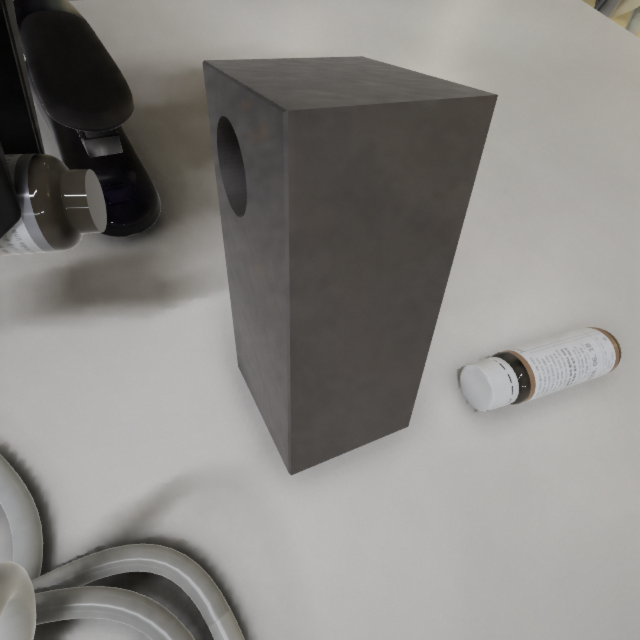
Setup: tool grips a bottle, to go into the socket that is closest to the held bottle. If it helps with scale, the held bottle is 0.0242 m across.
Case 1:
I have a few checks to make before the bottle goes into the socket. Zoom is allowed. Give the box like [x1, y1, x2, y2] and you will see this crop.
[0, 10, 310, 320]
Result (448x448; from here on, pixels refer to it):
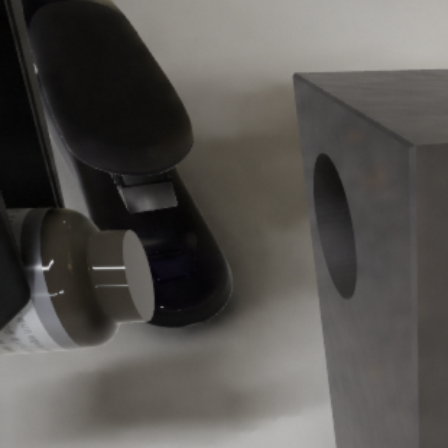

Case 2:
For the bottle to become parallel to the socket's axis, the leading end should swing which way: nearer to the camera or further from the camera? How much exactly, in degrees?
Further, 13°

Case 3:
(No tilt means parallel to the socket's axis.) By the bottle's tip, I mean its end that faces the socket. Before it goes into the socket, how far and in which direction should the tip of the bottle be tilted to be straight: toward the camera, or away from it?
13° away from the camera

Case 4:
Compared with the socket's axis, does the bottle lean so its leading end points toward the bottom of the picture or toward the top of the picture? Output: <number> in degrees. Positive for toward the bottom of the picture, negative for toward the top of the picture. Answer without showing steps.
4

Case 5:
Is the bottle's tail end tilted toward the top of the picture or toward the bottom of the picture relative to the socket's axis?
Up

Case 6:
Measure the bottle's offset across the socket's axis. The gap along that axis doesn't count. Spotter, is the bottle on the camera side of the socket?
No

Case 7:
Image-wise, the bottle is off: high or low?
Low

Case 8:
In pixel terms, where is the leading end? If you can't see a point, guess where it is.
(139, 276)

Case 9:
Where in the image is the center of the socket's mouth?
(333, 229)

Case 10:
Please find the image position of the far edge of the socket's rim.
(318, 232)

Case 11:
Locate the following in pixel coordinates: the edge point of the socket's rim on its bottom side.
(346, 299)

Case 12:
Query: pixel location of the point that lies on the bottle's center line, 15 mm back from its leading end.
(48, 281)

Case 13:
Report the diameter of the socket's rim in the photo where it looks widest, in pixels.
149 px

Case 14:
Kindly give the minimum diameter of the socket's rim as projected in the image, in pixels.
35 px

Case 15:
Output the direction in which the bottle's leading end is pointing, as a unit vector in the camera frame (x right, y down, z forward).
[0.98, -0.11, 0.19]

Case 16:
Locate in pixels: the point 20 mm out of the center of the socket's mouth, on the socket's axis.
(219, 243)

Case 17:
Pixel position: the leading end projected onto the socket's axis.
(130, 254)

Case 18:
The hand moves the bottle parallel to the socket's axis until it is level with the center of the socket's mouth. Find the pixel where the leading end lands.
(322, 251)
